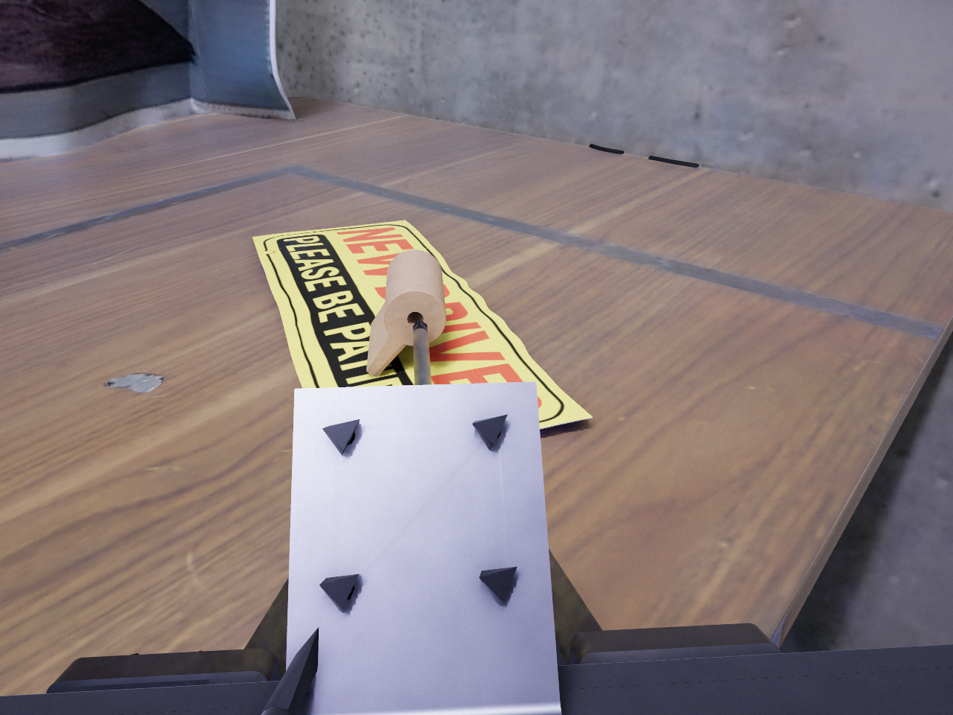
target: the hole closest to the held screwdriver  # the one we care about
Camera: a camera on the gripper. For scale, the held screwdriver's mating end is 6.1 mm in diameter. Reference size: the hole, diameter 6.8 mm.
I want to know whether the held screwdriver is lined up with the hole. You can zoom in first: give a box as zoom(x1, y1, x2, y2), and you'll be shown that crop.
zoom(360, 270, 460, 370)
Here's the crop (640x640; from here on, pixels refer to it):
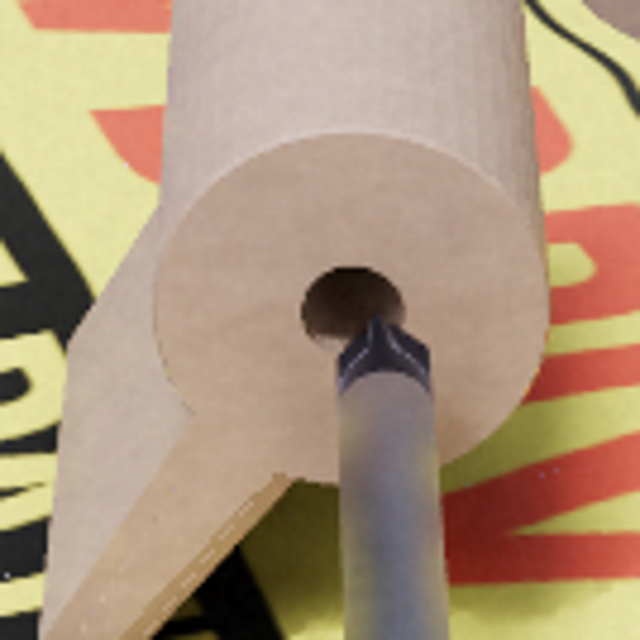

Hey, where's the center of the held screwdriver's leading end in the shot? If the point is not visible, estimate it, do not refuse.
(381, 327)

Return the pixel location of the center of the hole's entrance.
(352, 312)

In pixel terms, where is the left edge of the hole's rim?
(300, 313)

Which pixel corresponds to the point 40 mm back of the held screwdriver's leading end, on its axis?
(393, 598)

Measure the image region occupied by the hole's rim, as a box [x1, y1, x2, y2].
[301, 266, 404, 357]

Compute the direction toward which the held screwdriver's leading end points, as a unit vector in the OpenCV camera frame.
[-0.08, -0.43, 0.90]

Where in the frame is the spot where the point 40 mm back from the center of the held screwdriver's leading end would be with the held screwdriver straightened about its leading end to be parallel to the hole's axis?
(389, 634)

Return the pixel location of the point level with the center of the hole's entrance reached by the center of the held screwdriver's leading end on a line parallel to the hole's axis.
(380, 310)

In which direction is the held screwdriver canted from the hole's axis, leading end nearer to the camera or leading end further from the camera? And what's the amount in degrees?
Further, 3.4°

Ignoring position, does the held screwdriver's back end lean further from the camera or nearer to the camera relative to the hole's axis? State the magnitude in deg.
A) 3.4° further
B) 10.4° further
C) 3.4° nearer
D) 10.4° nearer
C

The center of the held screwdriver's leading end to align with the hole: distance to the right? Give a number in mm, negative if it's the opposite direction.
-1.8

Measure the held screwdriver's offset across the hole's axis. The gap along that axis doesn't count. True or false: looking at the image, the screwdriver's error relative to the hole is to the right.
True

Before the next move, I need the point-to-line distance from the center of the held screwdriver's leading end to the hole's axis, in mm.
1.8 mm
